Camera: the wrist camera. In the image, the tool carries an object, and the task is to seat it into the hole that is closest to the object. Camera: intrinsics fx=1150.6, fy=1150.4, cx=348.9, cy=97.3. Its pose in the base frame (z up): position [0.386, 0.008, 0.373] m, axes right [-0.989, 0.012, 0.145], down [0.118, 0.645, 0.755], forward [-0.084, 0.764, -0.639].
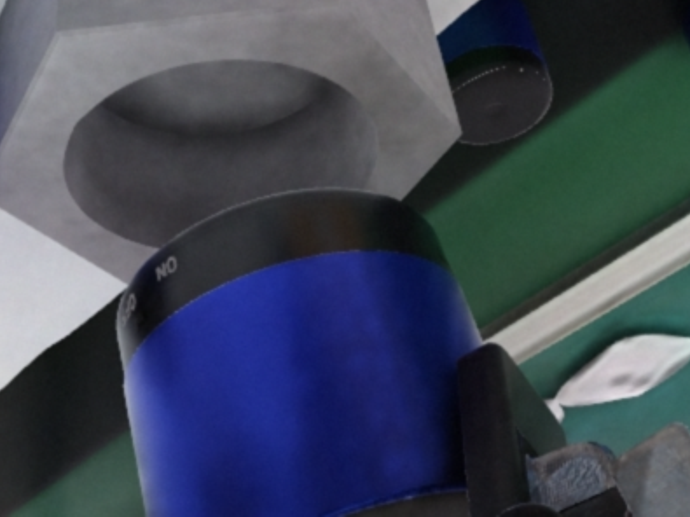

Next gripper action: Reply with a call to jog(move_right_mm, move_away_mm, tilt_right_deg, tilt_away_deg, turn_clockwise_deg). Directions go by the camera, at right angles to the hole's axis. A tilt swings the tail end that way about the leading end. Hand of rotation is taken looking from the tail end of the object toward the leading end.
jog(-7.6, 0.4, -8, -1, 0)

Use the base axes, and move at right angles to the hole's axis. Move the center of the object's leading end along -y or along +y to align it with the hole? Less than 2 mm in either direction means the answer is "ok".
ok

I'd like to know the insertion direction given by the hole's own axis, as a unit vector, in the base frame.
[0.00, 0.00, -1.00]

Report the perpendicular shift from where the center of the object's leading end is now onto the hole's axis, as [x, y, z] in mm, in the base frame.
[7.6, 0.3, 0.0]

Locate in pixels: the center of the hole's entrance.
(223, 165)

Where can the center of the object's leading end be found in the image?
(276, 272)

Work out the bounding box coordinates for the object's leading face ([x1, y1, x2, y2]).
[126, 180, 419, 351]

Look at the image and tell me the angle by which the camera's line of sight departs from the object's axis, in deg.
60

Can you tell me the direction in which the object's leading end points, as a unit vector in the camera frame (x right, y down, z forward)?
[-0.28, -0.75, 0.60]

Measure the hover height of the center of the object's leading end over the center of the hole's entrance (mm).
25.5

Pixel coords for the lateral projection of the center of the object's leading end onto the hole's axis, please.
(234, 279)

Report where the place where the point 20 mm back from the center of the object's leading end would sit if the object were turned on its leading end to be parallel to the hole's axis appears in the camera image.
(289, 375)

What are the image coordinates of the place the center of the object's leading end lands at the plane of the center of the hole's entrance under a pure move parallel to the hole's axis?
(262, 159)
